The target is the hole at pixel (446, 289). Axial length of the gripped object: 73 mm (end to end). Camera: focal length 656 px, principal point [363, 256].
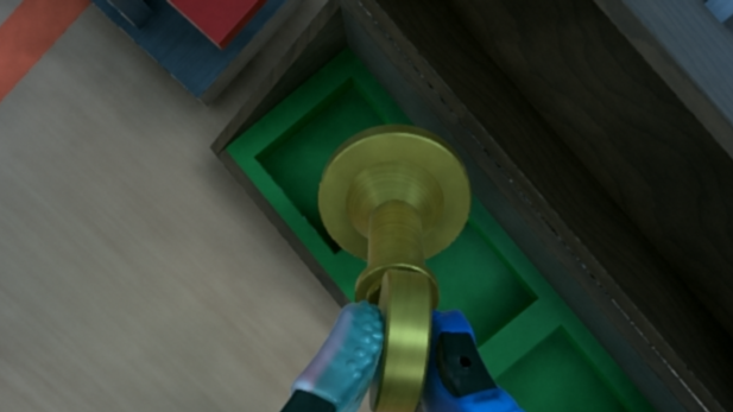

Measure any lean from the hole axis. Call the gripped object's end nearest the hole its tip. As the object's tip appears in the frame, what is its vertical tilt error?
Tip tilted up
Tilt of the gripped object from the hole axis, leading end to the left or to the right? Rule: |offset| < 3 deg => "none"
none
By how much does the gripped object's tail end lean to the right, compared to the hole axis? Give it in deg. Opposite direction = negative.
1
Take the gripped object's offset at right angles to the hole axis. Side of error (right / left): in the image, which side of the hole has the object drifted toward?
Left
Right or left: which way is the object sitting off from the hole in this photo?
left
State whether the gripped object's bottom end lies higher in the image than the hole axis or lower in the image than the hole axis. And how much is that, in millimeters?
higher, 26.3 mm
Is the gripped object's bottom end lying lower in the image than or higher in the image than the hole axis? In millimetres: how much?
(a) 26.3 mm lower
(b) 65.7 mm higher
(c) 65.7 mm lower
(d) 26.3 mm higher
d
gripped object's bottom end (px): [394, 193]
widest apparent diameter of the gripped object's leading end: 149 px
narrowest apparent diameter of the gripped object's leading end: 130 px
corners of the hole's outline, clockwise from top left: [354, 280], [454, 197], [540, 298], [438, 382]
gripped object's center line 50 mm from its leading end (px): [397, 312]
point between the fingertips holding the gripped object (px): [400, 310]
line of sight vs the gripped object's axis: 29 deg
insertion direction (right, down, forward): [0.04, 0.04, 1.00]
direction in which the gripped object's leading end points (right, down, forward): [0.03, -0.57, 0.82]
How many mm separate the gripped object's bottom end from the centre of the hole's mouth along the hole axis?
Can't tell exactly from nearly end-on: about 32 to 55 mm. A side view would help.
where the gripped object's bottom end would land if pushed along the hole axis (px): [393, 210]
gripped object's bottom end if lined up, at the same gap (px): [460, 291]
